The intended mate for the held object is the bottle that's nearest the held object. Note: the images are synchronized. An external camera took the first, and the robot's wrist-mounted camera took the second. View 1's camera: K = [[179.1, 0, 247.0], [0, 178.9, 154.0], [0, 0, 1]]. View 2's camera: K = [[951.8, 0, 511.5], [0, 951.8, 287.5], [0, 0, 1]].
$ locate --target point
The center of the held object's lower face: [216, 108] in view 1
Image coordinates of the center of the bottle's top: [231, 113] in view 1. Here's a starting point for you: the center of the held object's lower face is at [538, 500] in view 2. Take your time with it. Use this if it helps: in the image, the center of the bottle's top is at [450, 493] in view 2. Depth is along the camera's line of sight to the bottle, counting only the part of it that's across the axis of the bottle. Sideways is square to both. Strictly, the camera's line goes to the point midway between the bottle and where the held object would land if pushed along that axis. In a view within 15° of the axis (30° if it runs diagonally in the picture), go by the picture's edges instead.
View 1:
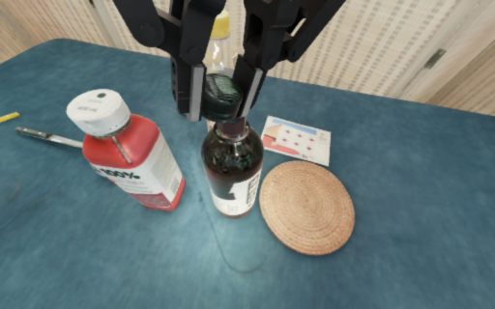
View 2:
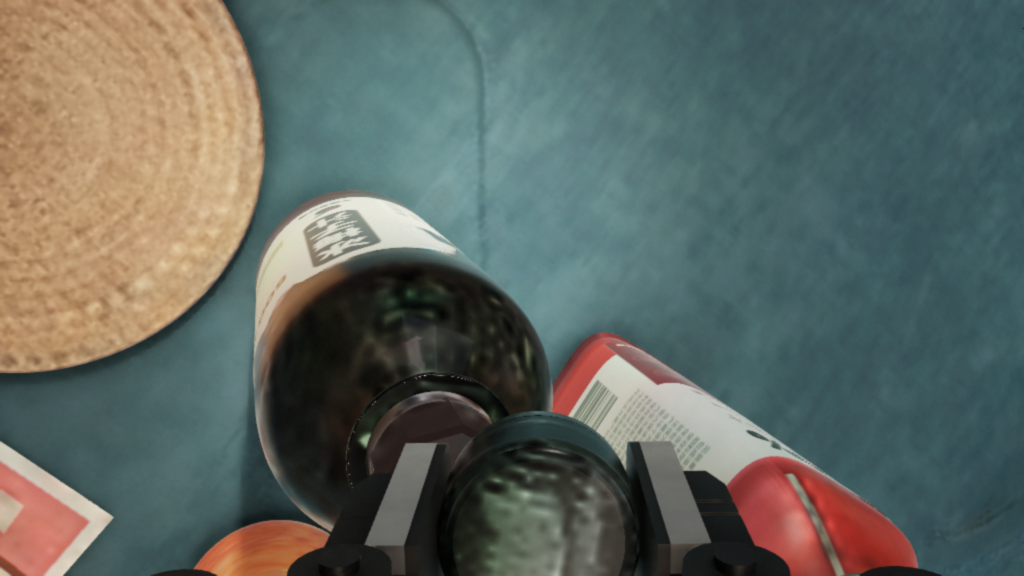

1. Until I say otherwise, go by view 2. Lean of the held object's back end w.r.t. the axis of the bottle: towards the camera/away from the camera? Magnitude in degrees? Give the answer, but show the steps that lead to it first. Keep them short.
Leading end at [538, 500]
10 mm back along its center line: [538, 522]
If it were straight, that would be at [556, 527]
The difference has a component of 12.1 px towards the camera
At about 6.01 px/mm, that's 12.1 / 6.01 = 2.0 mm
Its back end leans asin(2.0 / 10) = 12° that way, so its leading end points away from the camera
=> 12° towards
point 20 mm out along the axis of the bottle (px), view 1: [230, 91]
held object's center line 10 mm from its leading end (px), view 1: [219, 96]
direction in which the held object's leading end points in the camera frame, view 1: [-0.32, 0.56, 0.76]
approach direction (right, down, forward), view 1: [-0.05, 0.56, 0.83]
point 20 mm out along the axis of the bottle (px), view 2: [475, 546]
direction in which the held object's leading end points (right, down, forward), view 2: [0.02, -0.11, 0.99]
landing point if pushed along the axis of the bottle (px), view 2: [520, 473]
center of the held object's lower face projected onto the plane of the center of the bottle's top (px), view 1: [218, 119]

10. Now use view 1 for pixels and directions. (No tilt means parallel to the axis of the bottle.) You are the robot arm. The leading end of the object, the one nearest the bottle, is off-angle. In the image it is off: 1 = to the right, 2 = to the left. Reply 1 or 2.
2

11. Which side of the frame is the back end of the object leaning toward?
Right
